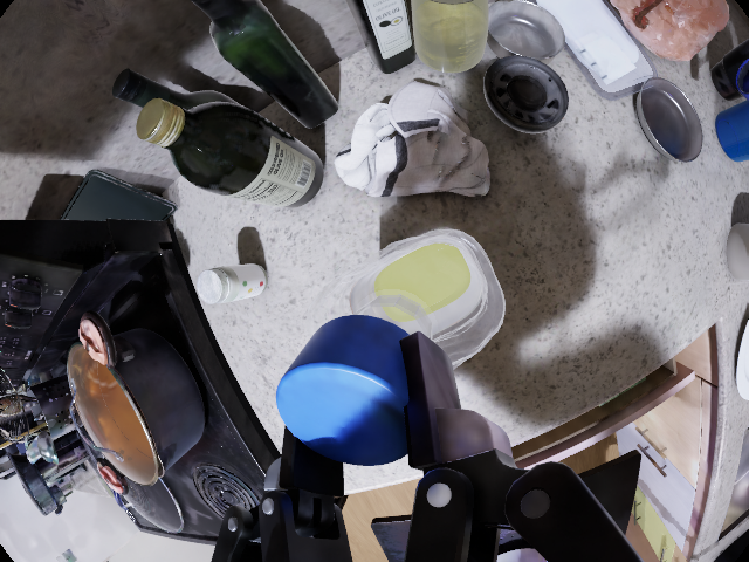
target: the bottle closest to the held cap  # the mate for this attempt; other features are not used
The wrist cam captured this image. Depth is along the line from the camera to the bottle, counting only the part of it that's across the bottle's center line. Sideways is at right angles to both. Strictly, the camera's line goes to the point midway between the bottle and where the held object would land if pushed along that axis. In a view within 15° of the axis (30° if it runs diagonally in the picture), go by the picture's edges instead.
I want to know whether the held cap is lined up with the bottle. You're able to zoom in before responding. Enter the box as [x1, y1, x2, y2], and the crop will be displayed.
[280, 290, 490, 500]
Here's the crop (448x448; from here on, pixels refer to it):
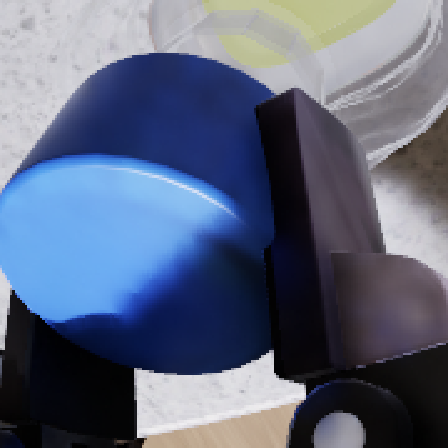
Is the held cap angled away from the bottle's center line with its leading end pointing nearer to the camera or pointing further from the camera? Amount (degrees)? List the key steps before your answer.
Leading end at [185, 165]
20 mm back along its center line: [150, 253]
If it were straight, that would be at [152, 219]
The difference has a component of 33.7 px further from the camera
At about 6.31 px/mm, that's 33.7 / 6.31 = 5.3 mm
Its rear end leans asin(5.3 / 20) = 15° that way, so its leading end points nearer to the camera
=> 15° nearer
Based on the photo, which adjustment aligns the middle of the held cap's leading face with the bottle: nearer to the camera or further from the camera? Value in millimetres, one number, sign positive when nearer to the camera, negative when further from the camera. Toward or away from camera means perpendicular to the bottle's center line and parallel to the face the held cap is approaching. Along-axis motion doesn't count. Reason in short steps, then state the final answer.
Leading end at [185, 165], bottle at [223, 124]
Gap along the axis ≈ 17.2 mm
Pushed straight on, it lands at [206, 131]
Its miss has a component of 14.3 px further from the camera
Scale that way ≈ 5.15 px/mm
Offset = 14.3 / 5.15 = 2.8 mm
=> 2.8
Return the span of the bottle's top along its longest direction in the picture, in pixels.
199
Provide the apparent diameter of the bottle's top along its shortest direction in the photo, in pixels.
184
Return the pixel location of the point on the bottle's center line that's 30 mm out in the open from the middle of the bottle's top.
[186, 189]
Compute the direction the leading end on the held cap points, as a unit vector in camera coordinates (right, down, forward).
[0.22, -0.38, 0.90]
